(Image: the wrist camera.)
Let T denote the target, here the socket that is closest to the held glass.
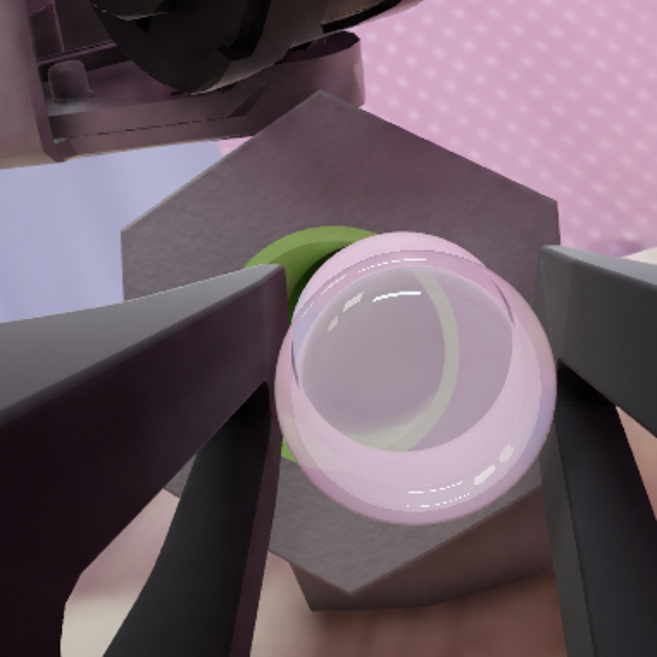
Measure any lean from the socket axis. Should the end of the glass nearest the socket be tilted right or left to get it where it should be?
right
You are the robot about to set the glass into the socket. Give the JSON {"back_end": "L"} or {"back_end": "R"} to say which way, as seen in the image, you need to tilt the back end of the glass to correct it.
{"back_end": "L"}
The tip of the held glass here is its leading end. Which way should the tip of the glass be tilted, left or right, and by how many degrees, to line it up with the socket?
Right, 8 degrees
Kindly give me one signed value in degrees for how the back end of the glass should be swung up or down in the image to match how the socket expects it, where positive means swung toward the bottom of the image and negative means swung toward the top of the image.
+2°
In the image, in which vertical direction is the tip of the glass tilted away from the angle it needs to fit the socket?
Down
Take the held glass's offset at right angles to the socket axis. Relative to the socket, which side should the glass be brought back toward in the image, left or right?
Left
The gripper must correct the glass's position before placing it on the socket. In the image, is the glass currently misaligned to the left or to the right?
To the right
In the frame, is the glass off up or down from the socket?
up
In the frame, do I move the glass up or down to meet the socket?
down
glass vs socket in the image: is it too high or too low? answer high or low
high
